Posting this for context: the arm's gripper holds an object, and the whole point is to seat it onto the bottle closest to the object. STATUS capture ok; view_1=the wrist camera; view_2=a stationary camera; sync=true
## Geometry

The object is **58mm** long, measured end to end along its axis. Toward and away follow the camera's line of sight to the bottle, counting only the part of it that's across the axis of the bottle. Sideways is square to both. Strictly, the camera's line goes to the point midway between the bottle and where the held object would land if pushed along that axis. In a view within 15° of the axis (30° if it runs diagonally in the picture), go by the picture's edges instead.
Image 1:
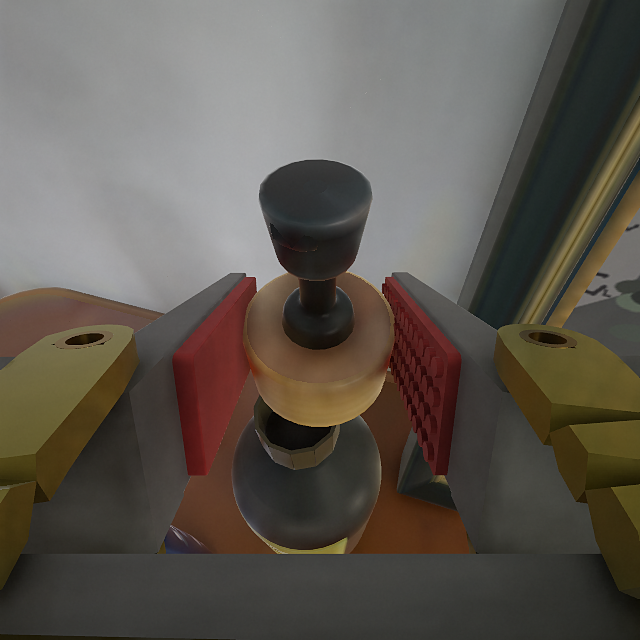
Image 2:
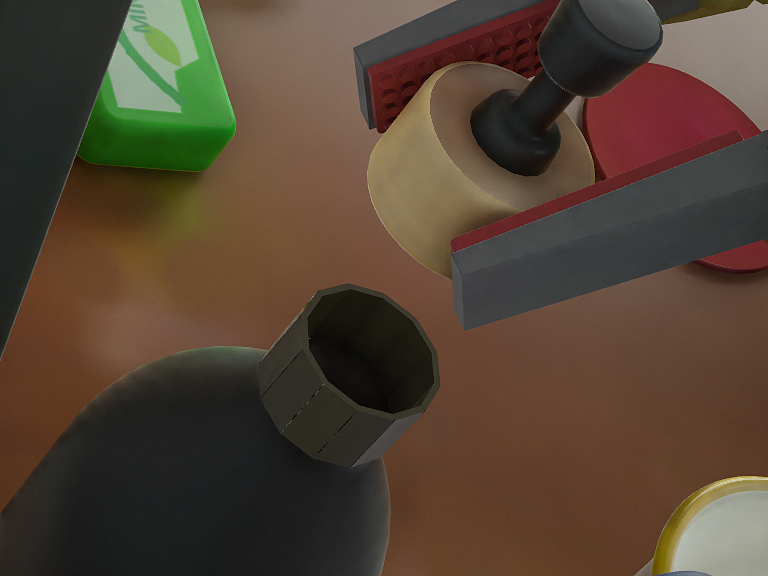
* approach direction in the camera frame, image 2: [-0.49, 0.55, 0.68]
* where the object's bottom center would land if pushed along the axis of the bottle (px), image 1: [322, 414]
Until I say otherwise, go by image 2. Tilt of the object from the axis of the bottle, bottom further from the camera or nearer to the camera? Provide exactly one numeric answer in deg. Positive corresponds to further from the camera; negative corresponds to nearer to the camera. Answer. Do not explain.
0
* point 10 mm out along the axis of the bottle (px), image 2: [396, 323]
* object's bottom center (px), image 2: [451, 209]
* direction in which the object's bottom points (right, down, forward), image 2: [-0.48, 0.56, 0.67]
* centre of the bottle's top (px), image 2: [371, 351]
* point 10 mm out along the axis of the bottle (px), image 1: [294, 398]
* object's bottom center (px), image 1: [319, 365]
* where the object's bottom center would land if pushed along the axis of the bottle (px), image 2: [361, 310]
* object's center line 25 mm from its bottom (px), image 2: [519, 128]
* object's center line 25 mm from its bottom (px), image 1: [318, 311]
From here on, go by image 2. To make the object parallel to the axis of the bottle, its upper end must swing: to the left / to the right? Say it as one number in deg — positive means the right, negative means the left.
+1
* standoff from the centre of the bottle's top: 35.1 mm
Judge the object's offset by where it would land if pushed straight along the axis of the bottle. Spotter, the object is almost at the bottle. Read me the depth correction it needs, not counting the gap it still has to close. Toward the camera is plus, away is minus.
+6.8 mm
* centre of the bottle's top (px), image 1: [296, 410]
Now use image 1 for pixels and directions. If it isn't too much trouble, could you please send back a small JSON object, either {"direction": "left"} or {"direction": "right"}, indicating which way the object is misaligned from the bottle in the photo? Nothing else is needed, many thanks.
{"direction": "right"}
